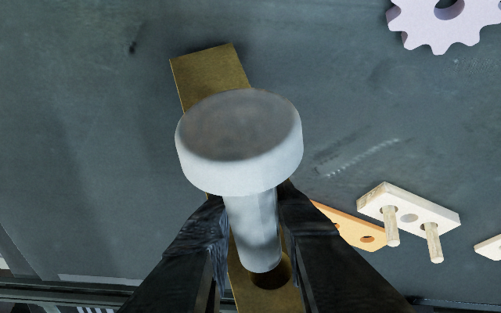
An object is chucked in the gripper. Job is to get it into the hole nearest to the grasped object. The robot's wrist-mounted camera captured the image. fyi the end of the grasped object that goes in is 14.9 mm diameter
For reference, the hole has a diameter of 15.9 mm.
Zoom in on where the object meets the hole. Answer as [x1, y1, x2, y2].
[150, 53, 410, 313]
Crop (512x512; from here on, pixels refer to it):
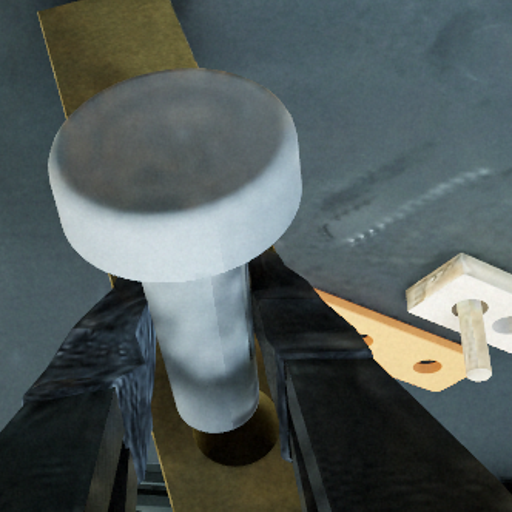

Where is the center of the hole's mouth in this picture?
[236, 424]

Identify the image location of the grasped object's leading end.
[217, 398]

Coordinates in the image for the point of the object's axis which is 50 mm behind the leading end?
[175, 169]

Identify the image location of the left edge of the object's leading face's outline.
[176, 406]

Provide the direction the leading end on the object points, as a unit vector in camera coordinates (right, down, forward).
[0.12, 0.73, 0.67]

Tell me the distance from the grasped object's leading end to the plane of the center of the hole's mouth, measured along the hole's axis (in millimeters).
15.4 mm

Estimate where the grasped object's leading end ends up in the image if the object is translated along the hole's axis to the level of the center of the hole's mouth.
[225, 438]

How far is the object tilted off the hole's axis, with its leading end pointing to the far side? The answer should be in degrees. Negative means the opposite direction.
-9

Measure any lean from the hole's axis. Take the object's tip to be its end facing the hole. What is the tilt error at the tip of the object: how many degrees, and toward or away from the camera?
9° toward the camera

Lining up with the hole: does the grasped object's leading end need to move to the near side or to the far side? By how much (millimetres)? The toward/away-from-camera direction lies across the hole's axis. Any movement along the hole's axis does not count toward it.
far side, 2.3 mm

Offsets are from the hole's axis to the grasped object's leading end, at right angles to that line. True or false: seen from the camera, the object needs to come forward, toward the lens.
False

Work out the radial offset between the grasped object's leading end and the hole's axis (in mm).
3.2 mm
